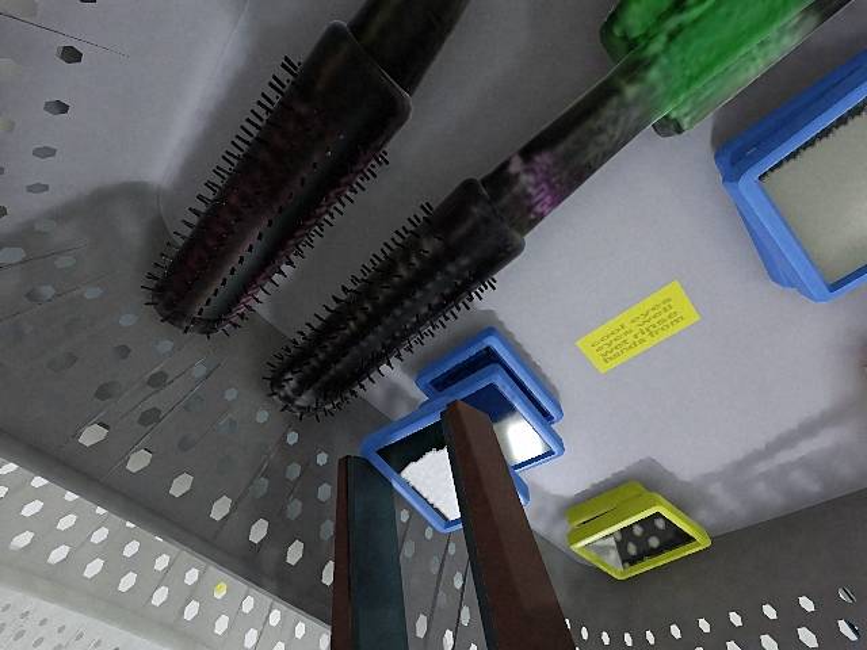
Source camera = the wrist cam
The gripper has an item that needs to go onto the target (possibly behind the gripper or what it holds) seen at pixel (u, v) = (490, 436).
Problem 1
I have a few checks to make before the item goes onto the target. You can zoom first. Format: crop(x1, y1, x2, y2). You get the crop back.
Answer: crop(290, 220, 710, 640)
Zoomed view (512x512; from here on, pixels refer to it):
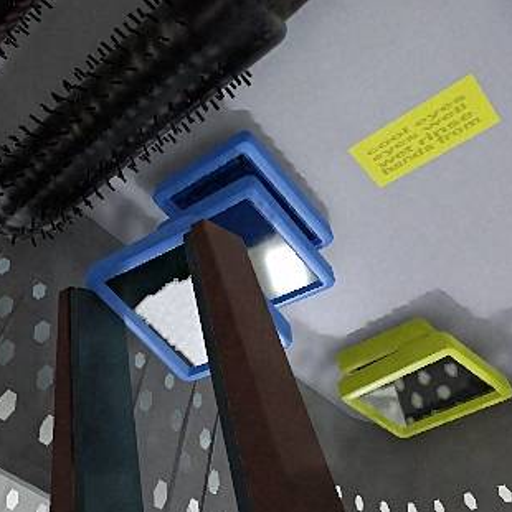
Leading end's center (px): (190, 295)
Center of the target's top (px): (244, 263)
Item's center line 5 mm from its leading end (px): (188, 309)
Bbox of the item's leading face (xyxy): [87, 209, 294, 364]
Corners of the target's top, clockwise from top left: (150, 238), (253, 184), (338, 288), (238, 327)
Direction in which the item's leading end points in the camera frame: [0.14, -0.45, 0.88]
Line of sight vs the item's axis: 48°
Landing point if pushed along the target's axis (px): (193, 256)
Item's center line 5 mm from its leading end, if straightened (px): (189, 309)
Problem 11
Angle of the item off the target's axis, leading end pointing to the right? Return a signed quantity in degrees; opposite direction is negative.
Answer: 2
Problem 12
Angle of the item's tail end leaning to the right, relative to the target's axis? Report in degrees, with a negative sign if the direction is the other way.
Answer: -2
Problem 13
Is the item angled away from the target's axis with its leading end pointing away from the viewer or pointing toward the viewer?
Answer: Away
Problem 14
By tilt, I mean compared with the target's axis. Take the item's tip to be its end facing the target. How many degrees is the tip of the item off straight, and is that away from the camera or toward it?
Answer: 2°, away from the camera
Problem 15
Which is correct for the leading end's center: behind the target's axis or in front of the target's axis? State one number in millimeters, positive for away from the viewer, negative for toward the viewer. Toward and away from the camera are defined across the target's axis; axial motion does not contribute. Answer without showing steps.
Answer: -2.2
